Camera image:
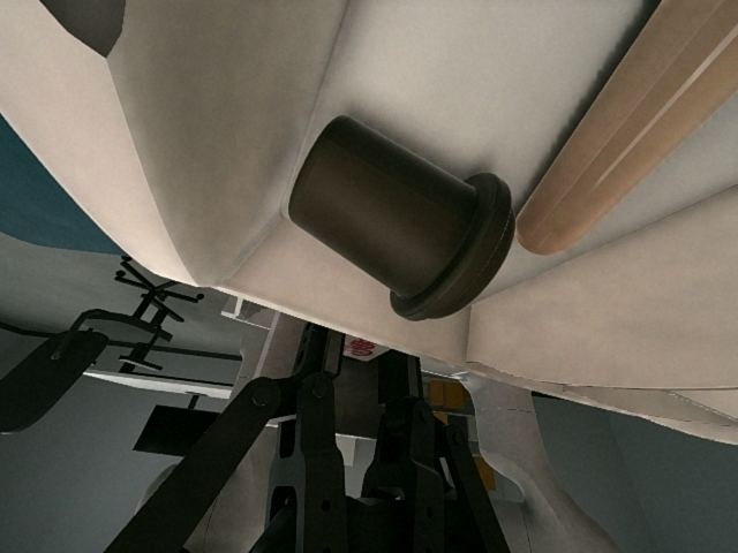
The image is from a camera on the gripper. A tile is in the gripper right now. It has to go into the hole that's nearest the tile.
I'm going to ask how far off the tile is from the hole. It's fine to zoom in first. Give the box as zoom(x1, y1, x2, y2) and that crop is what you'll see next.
zoom(270, 270, 400, 400)
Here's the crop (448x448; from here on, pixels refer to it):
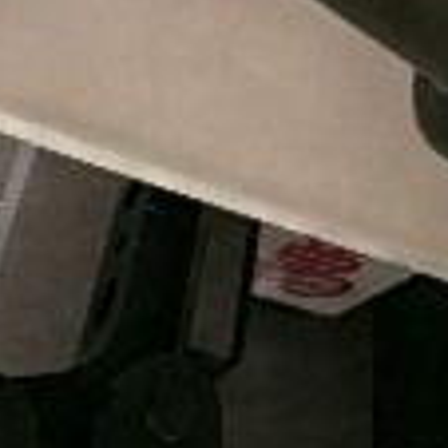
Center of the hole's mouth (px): (259, 232)
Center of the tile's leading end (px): (259, 235)
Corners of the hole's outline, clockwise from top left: (179, 140), (353, 194), (340, 325), (147, 276)
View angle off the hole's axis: 28 deg
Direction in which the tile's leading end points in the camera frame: [-0.54, 0.51, 0.67]
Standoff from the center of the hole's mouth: 2.2 mm
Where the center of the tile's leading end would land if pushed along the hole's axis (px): (254, 238)
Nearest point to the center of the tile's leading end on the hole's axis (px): (264, 228)
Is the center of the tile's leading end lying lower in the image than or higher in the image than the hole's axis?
Lower
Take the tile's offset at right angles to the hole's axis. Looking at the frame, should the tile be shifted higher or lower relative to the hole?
Higher
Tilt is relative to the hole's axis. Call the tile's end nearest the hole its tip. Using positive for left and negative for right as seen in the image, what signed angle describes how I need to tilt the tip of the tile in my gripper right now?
-5°
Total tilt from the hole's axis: 7 deg
